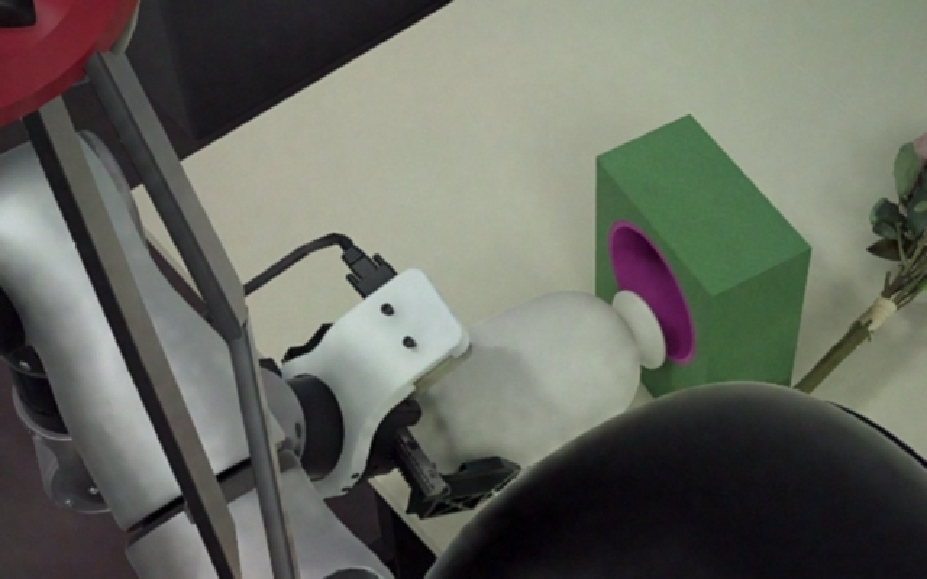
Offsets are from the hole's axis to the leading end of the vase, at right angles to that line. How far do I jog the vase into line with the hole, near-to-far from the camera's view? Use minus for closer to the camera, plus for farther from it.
-25 mm
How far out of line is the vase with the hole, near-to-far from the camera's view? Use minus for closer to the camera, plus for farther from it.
+25 mm
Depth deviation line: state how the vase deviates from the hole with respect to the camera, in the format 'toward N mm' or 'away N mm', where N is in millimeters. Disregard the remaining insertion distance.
away 25 mm
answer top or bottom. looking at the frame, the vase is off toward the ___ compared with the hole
bottom
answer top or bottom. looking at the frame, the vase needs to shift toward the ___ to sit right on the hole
top
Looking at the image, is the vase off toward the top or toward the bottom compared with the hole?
It's off toward the bottom of the image.
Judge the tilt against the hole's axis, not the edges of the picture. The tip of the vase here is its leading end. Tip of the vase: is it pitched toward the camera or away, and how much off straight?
Away, 6.1°
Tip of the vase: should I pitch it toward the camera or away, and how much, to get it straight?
Toward, 6.1°
